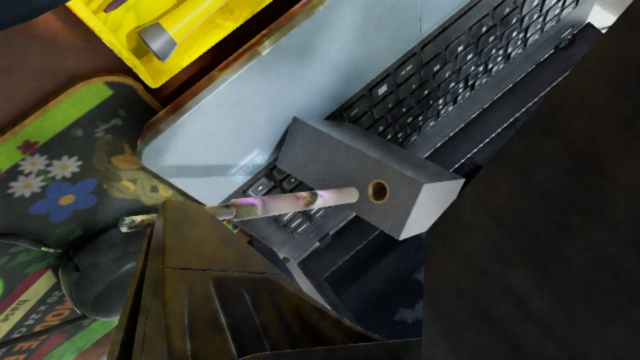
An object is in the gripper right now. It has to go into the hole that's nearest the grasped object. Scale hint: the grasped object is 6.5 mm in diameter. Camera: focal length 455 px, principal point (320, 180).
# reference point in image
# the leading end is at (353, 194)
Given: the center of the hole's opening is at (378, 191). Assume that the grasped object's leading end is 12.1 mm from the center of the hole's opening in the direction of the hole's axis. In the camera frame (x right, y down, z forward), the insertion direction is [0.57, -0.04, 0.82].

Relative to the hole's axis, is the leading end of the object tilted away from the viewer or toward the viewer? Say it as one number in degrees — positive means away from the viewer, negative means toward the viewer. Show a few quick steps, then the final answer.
If it were straight, the object would be seen about 31° from end-on
It's seen about 30° from end-on
Its tail end leans 31 - 30 = 1° toward the viewer, so its leading end points away from the viewer
Answer: +1

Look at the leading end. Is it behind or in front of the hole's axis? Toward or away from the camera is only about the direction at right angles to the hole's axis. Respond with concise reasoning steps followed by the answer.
Leading end at (353, 194), hole at (378, 191)
Gap along the axis ≈ 12.1 mm
Pushed straight in, it lands at (366, 192)
Its miss has a component of 11.4 px away from the viewer
Scale that way ≈ 1.99 px/mm
Offset = 11.4 / 1.99 = 5.7 mm
Answer: behind
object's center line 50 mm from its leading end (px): (279, 204)
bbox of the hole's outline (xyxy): [369, 181, 387, 201]
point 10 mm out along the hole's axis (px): (367, 192)
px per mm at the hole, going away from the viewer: 2.0
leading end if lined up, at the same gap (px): (364, 193)
